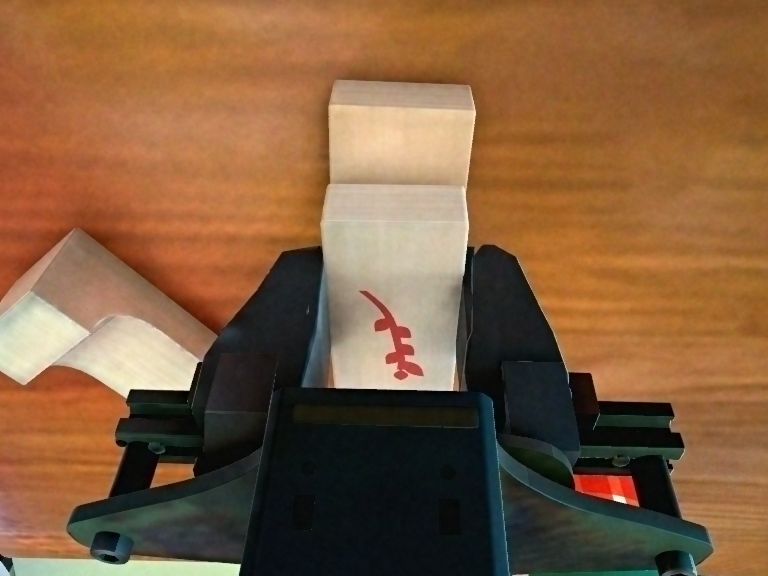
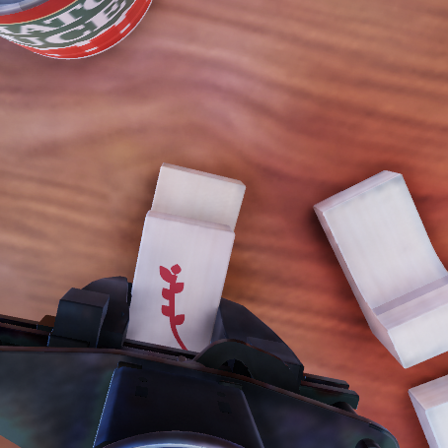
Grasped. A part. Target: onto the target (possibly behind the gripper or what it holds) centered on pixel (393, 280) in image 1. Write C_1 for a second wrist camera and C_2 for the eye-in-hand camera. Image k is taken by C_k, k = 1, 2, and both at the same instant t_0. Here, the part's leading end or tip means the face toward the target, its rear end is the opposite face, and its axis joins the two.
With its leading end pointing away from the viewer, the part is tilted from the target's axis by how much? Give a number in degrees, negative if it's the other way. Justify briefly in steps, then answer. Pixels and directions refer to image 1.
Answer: If it were straight, the part would be seen about 38° from end-on
It's seen about 41° from end-on
Its rear end leans 41 - 38 = 3° away from the viewer, so its leading end points toward the viewer
Final answer: -3

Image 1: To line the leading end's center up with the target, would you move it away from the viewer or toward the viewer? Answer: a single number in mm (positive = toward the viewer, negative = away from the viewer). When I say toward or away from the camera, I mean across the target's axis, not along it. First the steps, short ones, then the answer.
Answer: Image 1: leading end at [394, 290], target at [393, 280]
Image 2: leading end at [172, 298], target at [174, 293]
Let g be the gap along the axis, d the offset away from image 1's camera, and s the offset to the right in image 1
s ≈ 0.4 mm
In image 1 it looks 2.2 mm out along the axis: 0.6 g + 0.8 d = 2.2
In image 2 it looks 1.6 mm out along the axis: 0.37 g - 0.92 d - 0.15 s = 1.6
Solving: g = 4.0 mm, d = -0.2 mm
Final answer: -0.2

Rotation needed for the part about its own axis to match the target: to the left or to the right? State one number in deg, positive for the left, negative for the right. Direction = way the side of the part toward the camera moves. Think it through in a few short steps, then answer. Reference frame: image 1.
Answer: Across its leading end, its midline runs from [334, 289] to [455, 291]
Matched to the target, that would run from [334, 287] to [455, 292]
So it's rolled about 2° to the left
Final answer: -2
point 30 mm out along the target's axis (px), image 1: [391, 366]
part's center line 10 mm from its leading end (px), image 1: [394, 318]
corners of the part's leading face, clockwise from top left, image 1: [326, 182], [465, 184], [448, 374], [340, 372]
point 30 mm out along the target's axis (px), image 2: [172, 329]
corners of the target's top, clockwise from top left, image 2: [160, 164], [247, 185], [186, 406], [109, 389]
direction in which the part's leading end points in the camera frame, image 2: [0.02, -0.18, 0.98]
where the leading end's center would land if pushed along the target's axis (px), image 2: [172, 294]
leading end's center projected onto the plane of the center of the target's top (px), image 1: [395, 280]
